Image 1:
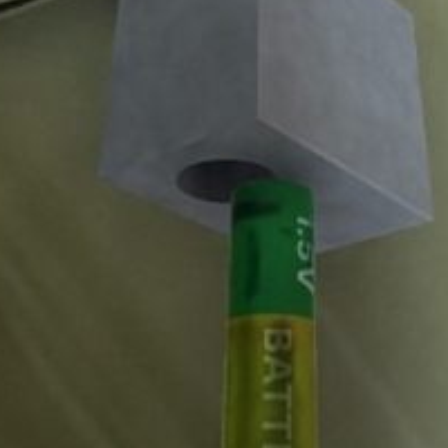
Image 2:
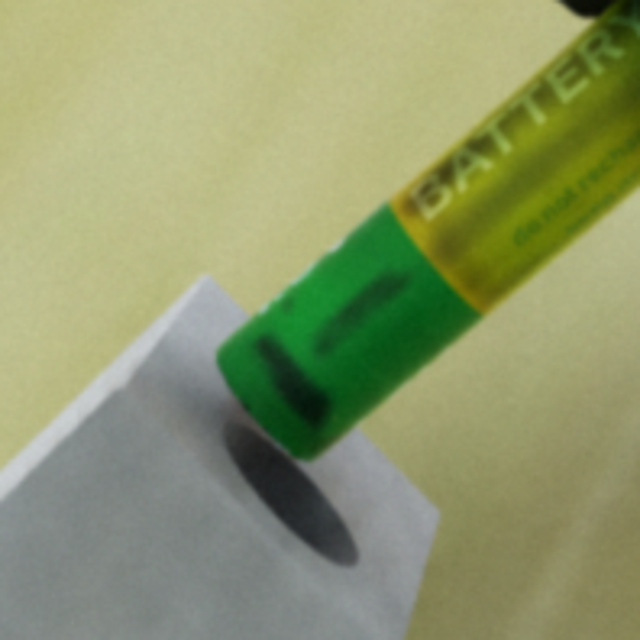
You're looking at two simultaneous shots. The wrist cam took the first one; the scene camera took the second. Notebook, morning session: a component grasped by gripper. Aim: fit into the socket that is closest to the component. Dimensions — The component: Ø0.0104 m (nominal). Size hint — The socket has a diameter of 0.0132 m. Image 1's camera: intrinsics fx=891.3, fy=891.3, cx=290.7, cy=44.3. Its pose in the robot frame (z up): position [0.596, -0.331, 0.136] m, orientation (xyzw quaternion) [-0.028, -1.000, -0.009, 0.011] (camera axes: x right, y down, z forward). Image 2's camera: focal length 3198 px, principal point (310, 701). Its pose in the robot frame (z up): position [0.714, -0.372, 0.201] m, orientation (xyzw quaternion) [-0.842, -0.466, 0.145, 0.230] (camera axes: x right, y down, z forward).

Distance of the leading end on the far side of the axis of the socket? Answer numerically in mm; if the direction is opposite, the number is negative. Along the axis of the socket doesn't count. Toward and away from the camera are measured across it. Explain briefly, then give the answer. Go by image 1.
Image 1: leading end at (272, 192), socket at (227, 182)
Image 2: leading end at (260, 408), socket at (291, 494)
Let g be the gap along the axis, d the offset away from image 1's camera, and s the offset to the right in image 1
s ≈ 5.7 mm
In image 1 it looks 1.1 mm out along the axis: 0.91 g + 0.42 d - 0.01 s = 1.1
In image 2 it looks -5.7 mm across the axis (down is positive): 0.56 d - 0.83 s = -5.7
Solving: g = 2.1 mm, d = -1.7 mm
Answer: -1.7
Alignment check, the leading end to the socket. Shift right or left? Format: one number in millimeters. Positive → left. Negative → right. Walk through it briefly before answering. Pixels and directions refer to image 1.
Leading end at (272, 192), socket at (227, 182)
Gap along the axis ≈ 2.1 mm
Pushed straight in, it lands at (272, 176)
Its miss has a component of 45.0 px right
Scale that way ≈ 7.89 px/mm
Offset = 45.0 / 7.89 = 5.7 mm
Answer: +5.7
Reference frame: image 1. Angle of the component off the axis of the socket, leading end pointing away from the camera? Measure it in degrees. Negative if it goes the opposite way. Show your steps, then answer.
If it were straight, the component would be seen about 66° from end-on
It's seen about 70° from end-on
Its rear end leans 70 - 66 = 4° away from the camera, so its leading end points towards the camera
Answer: -4
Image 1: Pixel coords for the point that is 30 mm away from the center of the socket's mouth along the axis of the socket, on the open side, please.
(219, 435)
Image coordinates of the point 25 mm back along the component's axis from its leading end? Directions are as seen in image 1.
(270, 406)
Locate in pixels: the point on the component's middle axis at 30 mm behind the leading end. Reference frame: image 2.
(597, 120)
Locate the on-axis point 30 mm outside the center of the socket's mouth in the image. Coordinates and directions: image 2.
(613, 193)
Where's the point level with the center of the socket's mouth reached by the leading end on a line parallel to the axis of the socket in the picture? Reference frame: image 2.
(239, 429)
